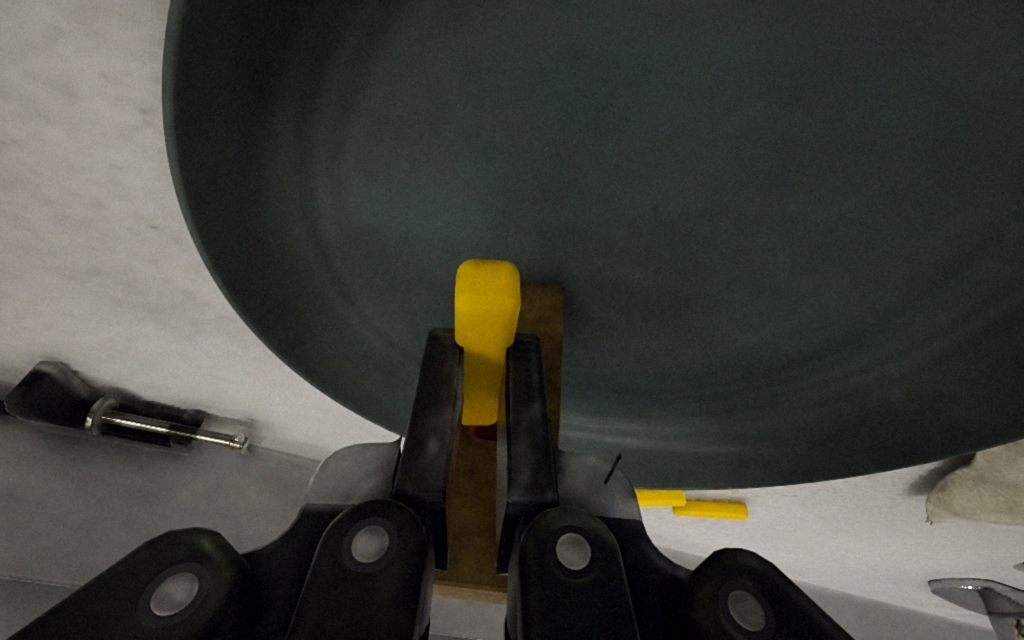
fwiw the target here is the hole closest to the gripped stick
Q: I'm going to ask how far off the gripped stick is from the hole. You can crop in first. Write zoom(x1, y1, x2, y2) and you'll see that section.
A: zoom(370, 270, 590, 490)
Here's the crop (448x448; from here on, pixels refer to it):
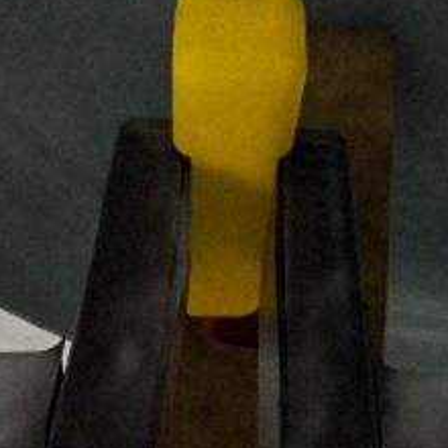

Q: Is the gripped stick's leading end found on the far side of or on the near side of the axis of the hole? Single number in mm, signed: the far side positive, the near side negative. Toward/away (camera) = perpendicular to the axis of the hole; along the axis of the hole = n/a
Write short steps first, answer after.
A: Leading end at [217, 281], hole at [251, 304]
Gap along the axis ≈ 10.7 mm
Pushed straight in, it lands at [215, 314]
Its miss has a component of 13.3 px to the near side
Scale that way ≈ 6.91 px/mm
Offset = 13.3 / 6.91 = 1.9 mm
Answer: -1.9

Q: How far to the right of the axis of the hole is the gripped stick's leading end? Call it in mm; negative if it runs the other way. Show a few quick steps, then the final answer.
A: Leading end at [217, 281], hole at [251, 304]
Gap along the axis ≈ 10.7 mm
Pushed straight in, it lands at [215, 314]
Its miss has a component of 34.9 px left
Scale that way ≈ 7.33 px/mm
Offset = 34.9 / 7.33 = 4.8 mm
Answer: -4.8

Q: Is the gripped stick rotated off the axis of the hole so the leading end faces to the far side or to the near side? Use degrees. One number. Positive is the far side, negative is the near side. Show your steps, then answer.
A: If it were straight, the gripped stick would be seen about 25° from end-on
It's seen about 23° from end-on
Its rear end leans 25 - 23 = 2° to the near side, so its leading end points to the far side
Answer: 2

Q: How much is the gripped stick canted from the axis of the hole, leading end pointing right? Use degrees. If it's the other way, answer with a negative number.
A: 0

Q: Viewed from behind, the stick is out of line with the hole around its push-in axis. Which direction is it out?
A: Counterclockwise

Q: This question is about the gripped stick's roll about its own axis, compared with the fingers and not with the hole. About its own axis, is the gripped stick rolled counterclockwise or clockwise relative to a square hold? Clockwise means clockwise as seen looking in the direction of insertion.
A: Counterclockwise

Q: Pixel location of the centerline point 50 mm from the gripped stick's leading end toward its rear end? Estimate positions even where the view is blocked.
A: [240, 37]

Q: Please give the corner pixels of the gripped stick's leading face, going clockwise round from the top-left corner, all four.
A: [179, 242], [257, 244], [258, 321], [175, 320]

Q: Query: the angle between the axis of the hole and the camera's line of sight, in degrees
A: 23 degrees
